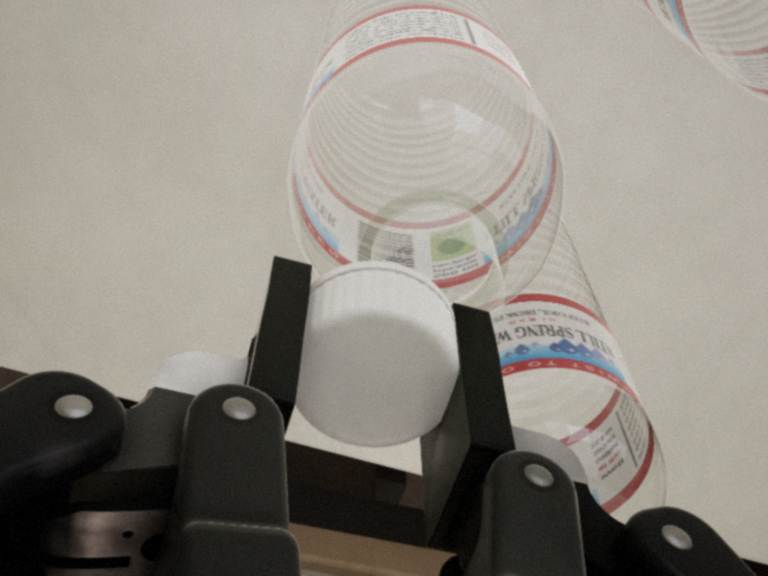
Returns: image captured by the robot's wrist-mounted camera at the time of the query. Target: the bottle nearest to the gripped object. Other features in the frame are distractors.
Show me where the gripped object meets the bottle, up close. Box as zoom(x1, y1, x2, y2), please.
zoom(140, 80, 610, 550)
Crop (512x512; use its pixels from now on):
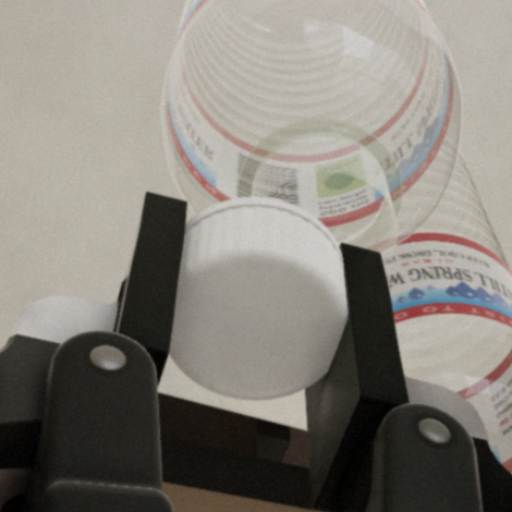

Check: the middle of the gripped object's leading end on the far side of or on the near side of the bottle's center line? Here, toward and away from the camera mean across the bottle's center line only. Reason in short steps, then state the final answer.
Leading end at (255, 274), bottle at (319, 197)
Gap along the axis ≈ 23.1 mm
Pushed straight on, it lands at (256, 204)
Its miss has a component of 4.3 px to the far side
Scale that way ≈ 4.86 px/mm
Offset = 4.3 / 4.86 = 0.9 mm
Answer: Far side

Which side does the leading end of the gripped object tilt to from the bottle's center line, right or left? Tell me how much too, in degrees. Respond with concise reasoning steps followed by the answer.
Leading end at (255, 274)
10 mm back along its center line: (254, 311)
If it were straight, that would be at (254, 311)
The difference has a component of 0.0 px right
At about 6.68 px/mm, that's 0.0 / 6.68 = 0.0 mm
Its rear end leans asin(0.0 / 10) = 0° that way
Answer: 0°

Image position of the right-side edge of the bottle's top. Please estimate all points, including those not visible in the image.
(402, 194)

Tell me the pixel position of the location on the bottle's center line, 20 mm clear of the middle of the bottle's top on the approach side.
(325, 256)

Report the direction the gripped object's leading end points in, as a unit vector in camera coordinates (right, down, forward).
[0.00, -0.51, 0.86]

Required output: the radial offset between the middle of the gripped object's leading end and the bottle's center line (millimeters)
11.4
